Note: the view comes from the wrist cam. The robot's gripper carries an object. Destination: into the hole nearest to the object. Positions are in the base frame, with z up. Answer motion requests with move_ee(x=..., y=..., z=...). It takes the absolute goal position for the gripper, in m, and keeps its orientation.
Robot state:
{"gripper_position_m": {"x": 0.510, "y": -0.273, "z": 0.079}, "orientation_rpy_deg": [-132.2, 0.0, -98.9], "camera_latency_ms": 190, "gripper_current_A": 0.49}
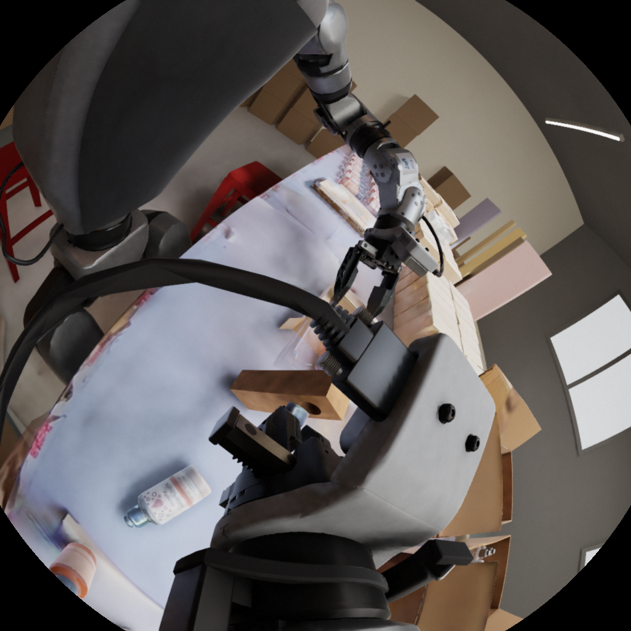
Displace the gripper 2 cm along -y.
move_ee(x=0.510, y=-0.293, z=0.079)
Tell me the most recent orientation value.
[-132.2, 0.0, -98.9]
